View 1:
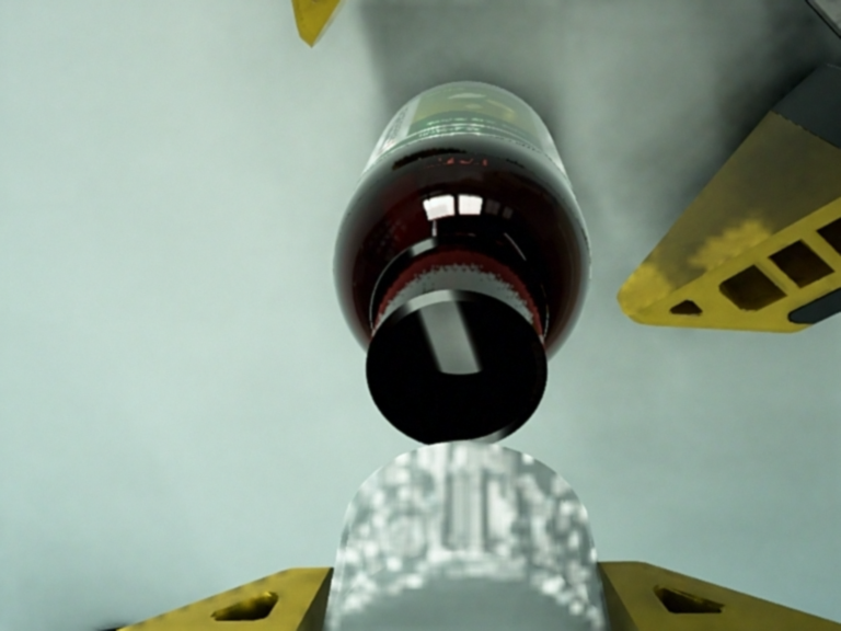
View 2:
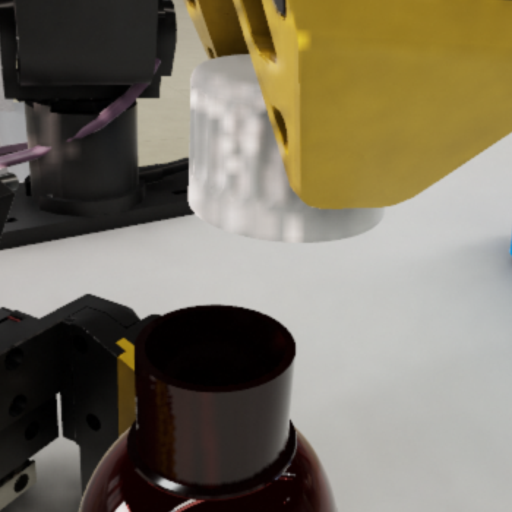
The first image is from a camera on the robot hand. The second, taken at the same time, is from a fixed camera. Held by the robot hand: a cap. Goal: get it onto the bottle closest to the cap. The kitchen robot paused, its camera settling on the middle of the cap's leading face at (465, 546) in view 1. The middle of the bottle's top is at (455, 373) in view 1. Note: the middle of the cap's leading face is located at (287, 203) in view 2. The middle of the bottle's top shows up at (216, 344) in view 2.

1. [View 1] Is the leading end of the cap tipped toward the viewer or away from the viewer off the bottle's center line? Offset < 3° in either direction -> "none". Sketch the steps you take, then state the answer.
Leading end at (465, 546)
10 mm back along its center line: (465, 608)
If it were straight, that would be at (464, 609)
The difference has a component of 0.4 px toward the viewer
At about 7.0 px/mm, that's 0.4 / 7.0 = 0.1 mm
Its back end leans asin(0.1 / 10) = 1° that way, so its leading end points away from the viewer
So: none
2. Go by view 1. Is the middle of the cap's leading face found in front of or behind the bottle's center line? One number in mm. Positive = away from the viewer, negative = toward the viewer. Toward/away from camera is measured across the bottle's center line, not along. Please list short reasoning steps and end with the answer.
View 1: leading end at (465, 546), bottle at (455, 373)
View 2: leading end at (287, 203), bottle at (216, 344)
Let g be the gap along the axis, d the offset away from view 1's camera, and s the offset to the right in view 1
s ≈ 2.0 mm
In view 1 it looks 20.4 mm out along the axis: 0.48 g + 0.88 d - 0.02 s = 20.4
In view 2 it looks 21.6 mm out along the axis: 0.84 g + 0.08 d + 0.54 s = 21.6
Solving: g = 23.4 mm, d = 10.4 mm
So: +10.4
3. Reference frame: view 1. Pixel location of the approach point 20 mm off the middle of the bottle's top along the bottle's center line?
(452, 455)
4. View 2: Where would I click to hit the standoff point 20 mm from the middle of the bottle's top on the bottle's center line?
(220, 230)
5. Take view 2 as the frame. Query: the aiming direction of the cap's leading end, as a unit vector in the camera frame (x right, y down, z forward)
[-0.08, 0.90, 0.42]
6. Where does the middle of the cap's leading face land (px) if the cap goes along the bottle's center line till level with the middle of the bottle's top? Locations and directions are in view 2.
(277, 334)
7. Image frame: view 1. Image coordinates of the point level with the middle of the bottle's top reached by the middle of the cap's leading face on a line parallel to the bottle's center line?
(467, 436)
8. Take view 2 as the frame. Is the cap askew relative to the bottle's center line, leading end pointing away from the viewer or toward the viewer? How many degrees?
toward, 1°
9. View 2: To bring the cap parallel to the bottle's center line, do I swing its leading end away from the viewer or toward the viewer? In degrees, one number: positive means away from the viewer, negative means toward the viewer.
+1
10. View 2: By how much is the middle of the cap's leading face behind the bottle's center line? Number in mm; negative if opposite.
+3.9
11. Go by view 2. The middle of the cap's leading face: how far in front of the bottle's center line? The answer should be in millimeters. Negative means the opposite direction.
-3.9
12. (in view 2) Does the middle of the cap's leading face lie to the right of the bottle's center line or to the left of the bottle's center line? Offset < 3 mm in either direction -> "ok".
right
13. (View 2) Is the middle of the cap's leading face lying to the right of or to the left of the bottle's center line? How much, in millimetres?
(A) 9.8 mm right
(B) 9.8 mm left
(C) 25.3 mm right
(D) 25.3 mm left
A
